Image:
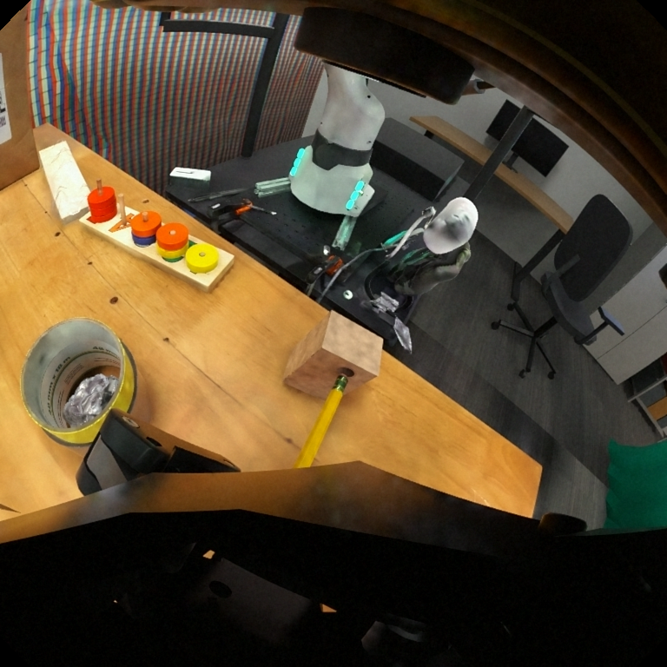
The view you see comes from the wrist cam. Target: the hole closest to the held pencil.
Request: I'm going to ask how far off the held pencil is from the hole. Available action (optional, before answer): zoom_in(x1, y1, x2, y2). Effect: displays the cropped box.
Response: zoom_in(300, 330, 400, 430)
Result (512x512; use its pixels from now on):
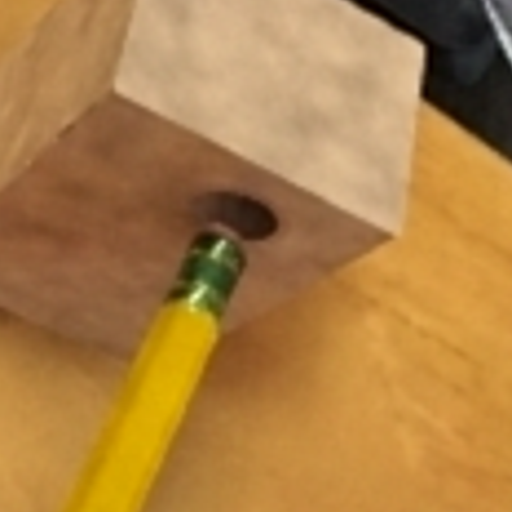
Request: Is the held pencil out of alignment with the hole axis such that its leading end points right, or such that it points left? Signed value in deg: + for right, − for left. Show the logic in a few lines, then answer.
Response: Leading end at (226, 236)
30 mm back along its center line: (160, 380)
If it were straight, that would be at (190, 419)
The difference has a component of 36.7 px left
At about 7.3 px/mm, that's 36.7 / 7.3 = 5.0 mm
Its rear end leans asin(5.0 / 30) = 10° that way, so its leading end points right
=> 10
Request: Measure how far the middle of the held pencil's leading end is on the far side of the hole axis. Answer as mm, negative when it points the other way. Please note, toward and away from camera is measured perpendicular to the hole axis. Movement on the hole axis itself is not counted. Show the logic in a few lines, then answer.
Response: Leading end at (226, 236), hole at (233, 216)
Gap along the axis ≈ 1.1 mm
Pushed straight in, it lands at (228, 229)
Its miss has a component of 13.7 px away from the camera
Scale that way ≈ 3.46 px/mm
Offset = 13.7 / 3.46 = 4.0 mm
=> 4.0
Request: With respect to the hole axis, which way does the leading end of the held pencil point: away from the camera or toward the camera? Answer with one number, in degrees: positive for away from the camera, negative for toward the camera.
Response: 15
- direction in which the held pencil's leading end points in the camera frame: [0.32, -0.55, 0.77]
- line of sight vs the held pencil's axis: 46 degrees
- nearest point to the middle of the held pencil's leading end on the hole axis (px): (232, 223)
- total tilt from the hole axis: 18 degrees
